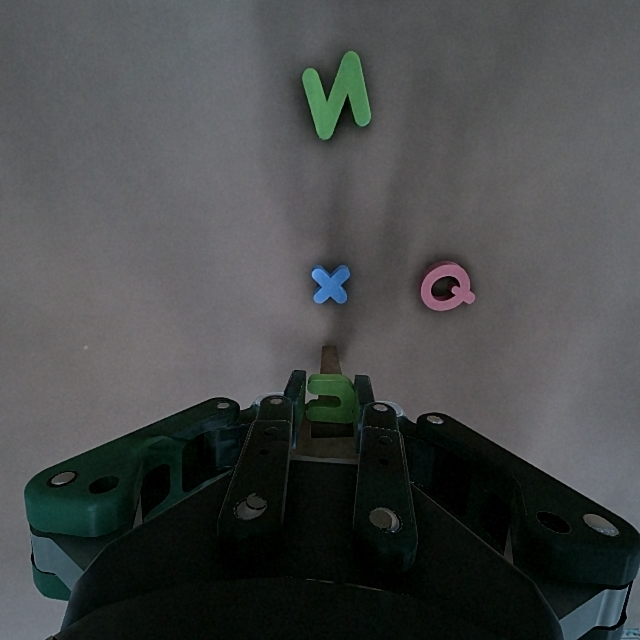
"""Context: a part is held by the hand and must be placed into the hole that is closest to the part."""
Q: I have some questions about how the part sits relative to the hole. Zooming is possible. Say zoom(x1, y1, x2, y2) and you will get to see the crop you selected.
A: zoom(280, 360, 380, 460)
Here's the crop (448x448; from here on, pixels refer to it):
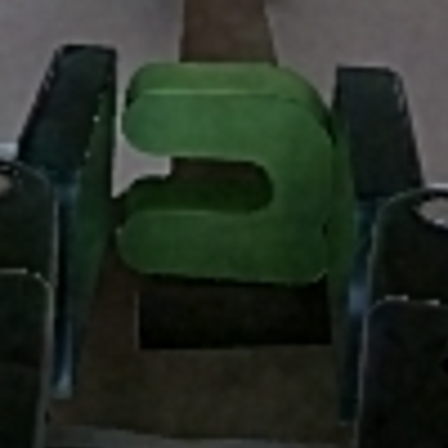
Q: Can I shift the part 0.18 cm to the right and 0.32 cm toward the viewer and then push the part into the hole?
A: Not yet. Tilt the part's tail end 14° toward the viewer, pivoting on its leading end. Twist it 3° anticlockwise, as seen from its tail end. Then make that move, and push it straight in.
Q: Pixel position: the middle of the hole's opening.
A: (245, 316)
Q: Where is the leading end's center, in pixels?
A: (228, 264)
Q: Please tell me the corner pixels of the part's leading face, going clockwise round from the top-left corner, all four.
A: (139, 243), (318, 246), (323, 286), (134, 282)
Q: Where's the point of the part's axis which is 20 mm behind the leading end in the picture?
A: (229, 103)
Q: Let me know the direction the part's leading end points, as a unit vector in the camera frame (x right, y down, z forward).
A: [0.00, 0.97, 0.23]
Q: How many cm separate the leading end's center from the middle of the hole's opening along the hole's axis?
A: 0.48 cm
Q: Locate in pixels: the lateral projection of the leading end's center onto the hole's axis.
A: (244, 285)
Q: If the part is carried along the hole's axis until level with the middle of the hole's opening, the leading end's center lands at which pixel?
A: (229, 294)
